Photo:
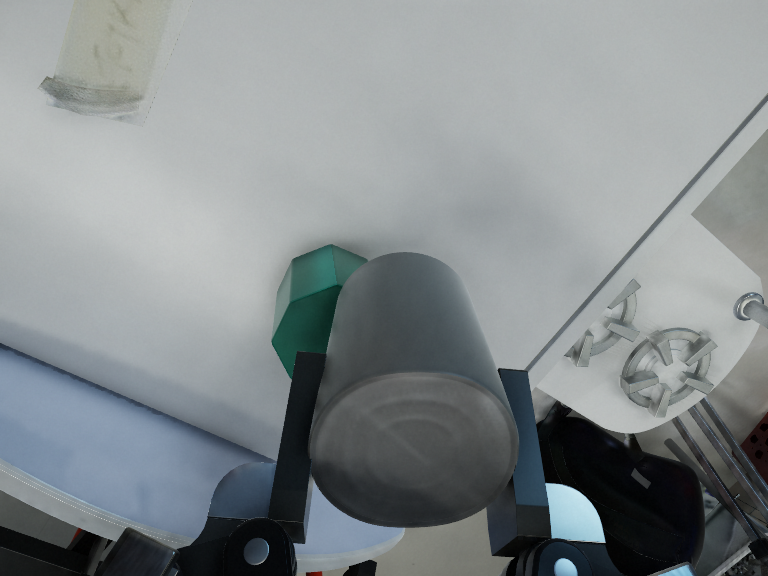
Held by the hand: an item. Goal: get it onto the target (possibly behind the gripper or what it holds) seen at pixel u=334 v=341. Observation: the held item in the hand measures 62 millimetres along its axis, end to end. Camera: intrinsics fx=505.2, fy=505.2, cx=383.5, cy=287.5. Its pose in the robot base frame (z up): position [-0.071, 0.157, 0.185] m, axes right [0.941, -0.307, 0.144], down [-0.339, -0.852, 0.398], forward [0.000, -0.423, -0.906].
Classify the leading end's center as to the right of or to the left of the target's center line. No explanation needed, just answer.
Right

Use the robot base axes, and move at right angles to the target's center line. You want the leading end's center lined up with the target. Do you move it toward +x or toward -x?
-x

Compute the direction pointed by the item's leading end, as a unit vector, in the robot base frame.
[0.15, -0.01, -0.99]

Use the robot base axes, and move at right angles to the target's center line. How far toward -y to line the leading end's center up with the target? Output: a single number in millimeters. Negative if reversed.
3.3

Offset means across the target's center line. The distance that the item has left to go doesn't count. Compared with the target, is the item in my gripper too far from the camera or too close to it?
It's too close to the camera.

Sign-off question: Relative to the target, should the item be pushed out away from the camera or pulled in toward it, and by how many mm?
Out away from the camera, 6.0 mm

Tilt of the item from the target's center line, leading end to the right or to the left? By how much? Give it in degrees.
Right, 8.7°

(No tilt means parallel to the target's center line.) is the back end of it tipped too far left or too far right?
left

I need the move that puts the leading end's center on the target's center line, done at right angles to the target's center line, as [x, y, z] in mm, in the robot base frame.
[-24.1, -3.3, 0.0]

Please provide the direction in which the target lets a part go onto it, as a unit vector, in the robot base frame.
[0.00, 0.00, -1.00]

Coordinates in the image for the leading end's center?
(403, 313)

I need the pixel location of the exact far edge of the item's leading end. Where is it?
(415, 369)

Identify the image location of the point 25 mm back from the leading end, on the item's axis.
(406, 358)

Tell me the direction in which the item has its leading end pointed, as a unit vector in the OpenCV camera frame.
[0.00, -0.43, 0.90]

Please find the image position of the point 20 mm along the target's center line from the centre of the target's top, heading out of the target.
(338, 375)

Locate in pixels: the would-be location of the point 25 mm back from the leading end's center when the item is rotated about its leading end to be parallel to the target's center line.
(420, 354)

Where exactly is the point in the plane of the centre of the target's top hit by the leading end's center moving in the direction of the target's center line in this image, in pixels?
(401, 308)

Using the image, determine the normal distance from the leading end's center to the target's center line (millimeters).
24.3 mm
